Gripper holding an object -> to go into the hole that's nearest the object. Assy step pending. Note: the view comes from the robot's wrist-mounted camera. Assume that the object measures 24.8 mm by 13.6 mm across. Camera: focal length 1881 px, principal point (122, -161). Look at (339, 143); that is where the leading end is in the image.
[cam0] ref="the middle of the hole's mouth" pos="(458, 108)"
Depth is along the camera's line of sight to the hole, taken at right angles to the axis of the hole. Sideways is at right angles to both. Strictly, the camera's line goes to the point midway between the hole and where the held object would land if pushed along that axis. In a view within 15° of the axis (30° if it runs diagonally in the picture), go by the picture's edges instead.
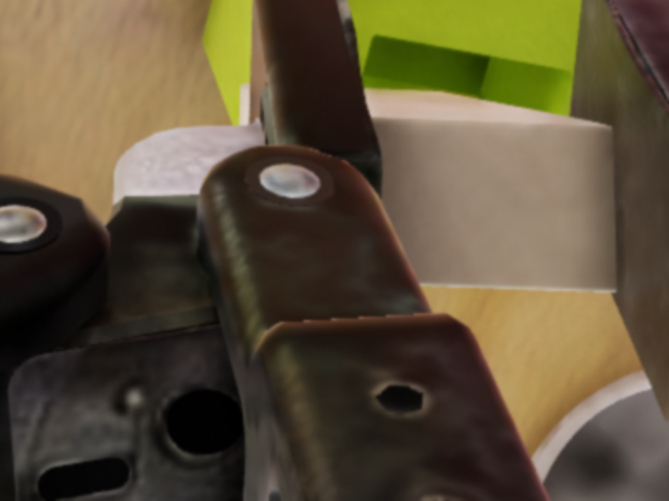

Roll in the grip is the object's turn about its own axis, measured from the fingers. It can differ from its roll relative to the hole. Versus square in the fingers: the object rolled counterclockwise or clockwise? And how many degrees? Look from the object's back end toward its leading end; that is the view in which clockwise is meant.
clockwise, 1 deg

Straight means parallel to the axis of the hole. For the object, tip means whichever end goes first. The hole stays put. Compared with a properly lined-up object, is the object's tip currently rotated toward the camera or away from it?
The tip is rotated 18° away from the camera.

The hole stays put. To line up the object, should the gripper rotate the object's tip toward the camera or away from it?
Rotate the tip 18° toward the camera.

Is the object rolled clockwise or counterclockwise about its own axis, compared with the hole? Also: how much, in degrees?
counterclockwise, 9 deg

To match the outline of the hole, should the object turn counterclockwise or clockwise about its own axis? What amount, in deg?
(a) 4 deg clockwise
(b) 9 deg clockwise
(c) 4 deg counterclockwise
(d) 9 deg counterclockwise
b
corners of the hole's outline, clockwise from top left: (373, 34), (573, 71), (540, 181), (342, 146)
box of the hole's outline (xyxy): [342, 34, 573, 181]
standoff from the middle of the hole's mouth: 5.8 mm
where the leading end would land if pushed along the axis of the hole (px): (330, 125)
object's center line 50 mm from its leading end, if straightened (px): (442, 351)
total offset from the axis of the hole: 16.3 mm
